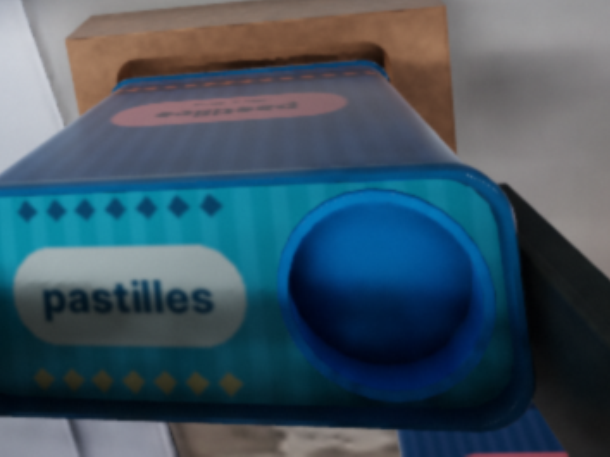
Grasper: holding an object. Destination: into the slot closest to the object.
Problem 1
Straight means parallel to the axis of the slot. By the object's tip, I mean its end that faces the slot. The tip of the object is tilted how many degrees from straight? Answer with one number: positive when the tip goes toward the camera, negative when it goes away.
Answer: -12.4°
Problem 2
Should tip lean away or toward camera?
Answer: toward
